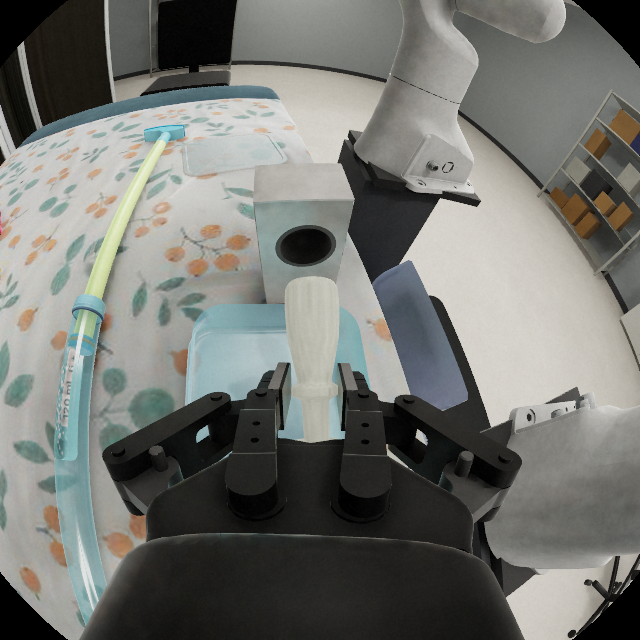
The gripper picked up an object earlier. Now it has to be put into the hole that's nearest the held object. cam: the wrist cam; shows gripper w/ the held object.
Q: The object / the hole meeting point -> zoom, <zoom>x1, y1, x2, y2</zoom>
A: <zoom>90, 180, 470, 560</zoom>
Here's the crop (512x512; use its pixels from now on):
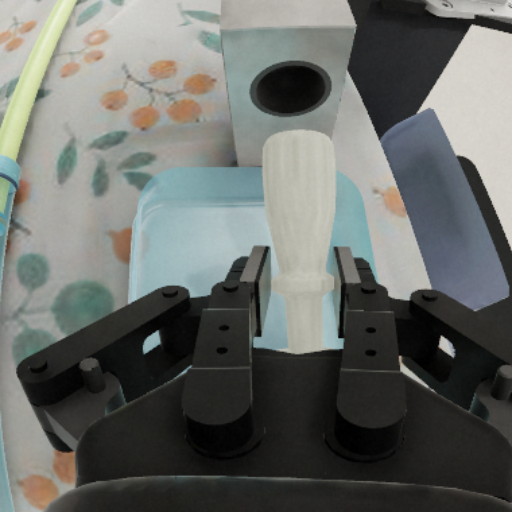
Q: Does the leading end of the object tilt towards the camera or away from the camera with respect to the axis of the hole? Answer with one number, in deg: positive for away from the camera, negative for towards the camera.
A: -17
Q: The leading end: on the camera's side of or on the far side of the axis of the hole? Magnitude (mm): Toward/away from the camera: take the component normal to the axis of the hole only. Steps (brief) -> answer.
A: Leading end at (298, 139), hole at (290, 90)
Gap along the axis ≈ 28.5 mm
Pushed straight in, it lands at (291, 91)
Its miss has a component of 0.5 px away from the camera
Scale that way ≈ 1.41 px/mm
Offset = 0.5 / 1.41 = 0.4 mm
Answer: far side, 0.4 mm
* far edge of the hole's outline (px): (294, 112)
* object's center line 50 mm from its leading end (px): (302, 256)
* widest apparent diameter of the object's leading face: 65 px
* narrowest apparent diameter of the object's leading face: 20 px
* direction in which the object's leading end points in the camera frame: [-0.04, -0.98, 0.18]
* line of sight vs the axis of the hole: 47 degrees
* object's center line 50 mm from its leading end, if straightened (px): (314, 249)
